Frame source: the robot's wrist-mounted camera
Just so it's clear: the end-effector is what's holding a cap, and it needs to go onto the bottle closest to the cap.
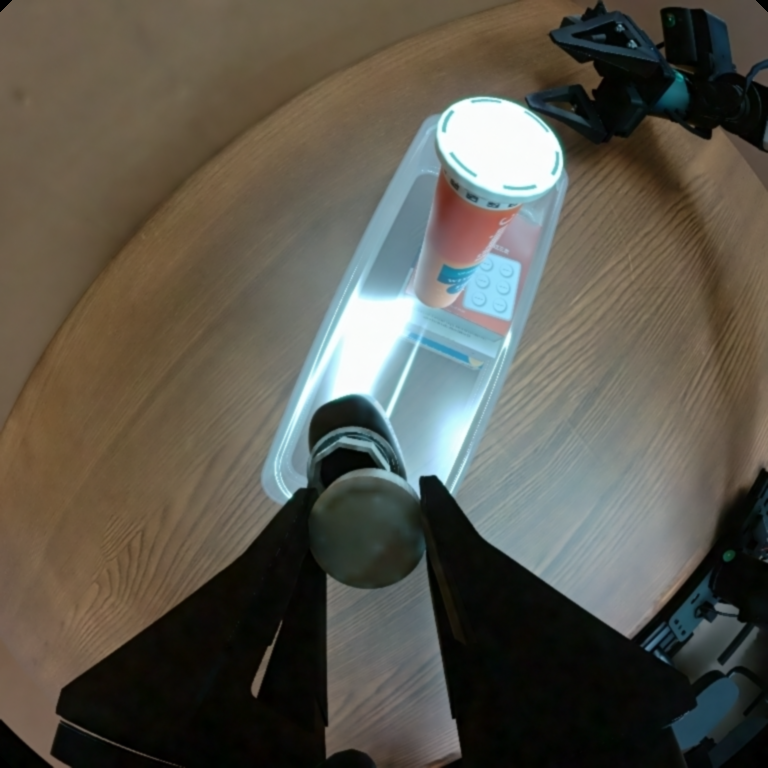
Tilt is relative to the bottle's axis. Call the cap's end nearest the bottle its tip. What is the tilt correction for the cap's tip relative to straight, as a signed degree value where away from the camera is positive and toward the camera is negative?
-5°

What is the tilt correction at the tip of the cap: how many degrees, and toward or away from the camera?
5° toward the camera

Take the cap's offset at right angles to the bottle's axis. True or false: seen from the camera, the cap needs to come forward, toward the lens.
True

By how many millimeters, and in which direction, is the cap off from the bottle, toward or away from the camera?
7.8 mm away from the camera

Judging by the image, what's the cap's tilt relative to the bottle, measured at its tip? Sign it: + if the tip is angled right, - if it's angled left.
3°

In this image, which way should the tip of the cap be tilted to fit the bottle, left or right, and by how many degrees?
Left, 3 degrees

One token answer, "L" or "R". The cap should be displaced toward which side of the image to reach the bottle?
L
